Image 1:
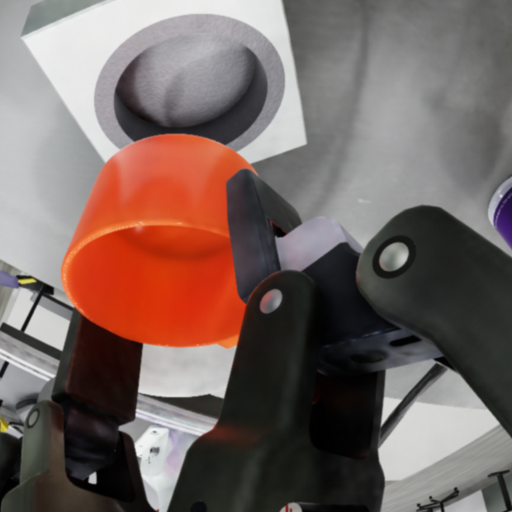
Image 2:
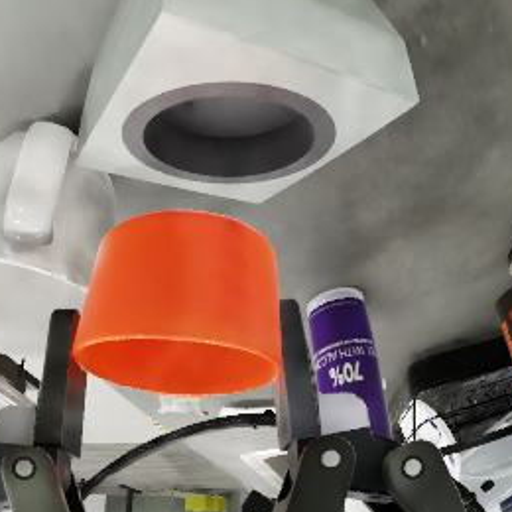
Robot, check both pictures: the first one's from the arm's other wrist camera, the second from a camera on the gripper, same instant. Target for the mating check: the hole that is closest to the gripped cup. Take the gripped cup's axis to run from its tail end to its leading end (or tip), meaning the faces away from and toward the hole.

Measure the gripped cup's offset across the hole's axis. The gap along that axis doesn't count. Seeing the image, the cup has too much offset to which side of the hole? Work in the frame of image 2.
The left
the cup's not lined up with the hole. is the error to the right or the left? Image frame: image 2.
to the left
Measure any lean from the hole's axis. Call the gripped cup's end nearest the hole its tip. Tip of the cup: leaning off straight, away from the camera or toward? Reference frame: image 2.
Away
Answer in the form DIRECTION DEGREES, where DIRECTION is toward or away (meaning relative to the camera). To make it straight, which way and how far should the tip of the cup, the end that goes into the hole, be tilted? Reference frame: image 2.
toward 16
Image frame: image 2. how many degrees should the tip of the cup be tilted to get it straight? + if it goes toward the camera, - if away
+16°
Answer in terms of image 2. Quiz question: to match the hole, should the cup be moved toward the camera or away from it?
Away from it
